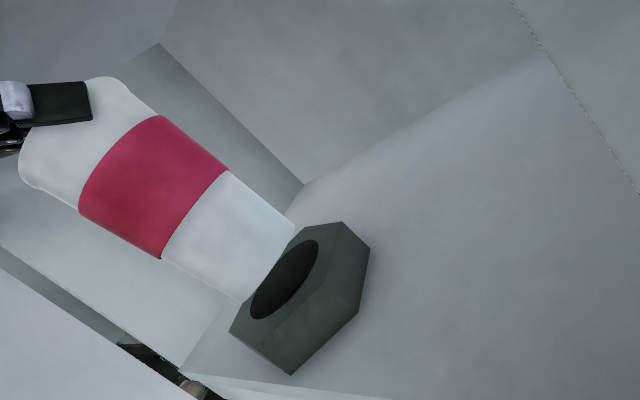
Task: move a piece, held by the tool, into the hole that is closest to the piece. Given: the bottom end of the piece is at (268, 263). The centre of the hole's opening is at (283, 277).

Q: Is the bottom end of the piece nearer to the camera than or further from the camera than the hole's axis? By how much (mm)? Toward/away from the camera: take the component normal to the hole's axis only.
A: nearer, 0.3 mm
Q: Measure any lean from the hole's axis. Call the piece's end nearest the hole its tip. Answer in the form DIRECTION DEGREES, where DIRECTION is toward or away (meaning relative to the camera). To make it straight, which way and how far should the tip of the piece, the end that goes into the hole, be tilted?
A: away 10
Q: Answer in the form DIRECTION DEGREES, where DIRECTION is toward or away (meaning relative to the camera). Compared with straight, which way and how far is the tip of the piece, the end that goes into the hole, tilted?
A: toward 10
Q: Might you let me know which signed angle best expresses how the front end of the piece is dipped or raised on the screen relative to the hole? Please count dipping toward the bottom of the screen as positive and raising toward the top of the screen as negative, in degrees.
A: -6°
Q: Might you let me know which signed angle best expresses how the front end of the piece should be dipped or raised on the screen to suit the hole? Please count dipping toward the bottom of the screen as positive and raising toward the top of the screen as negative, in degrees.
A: +6°
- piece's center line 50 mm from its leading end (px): (211, 224)
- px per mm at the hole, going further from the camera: 0.5
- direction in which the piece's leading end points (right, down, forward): [0.80, 0.58, 0.13]
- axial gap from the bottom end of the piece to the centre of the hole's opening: 16.1 mm
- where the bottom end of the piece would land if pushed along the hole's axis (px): (284, 276)
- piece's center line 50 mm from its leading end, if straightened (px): (216, 218)
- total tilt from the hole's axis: 12°
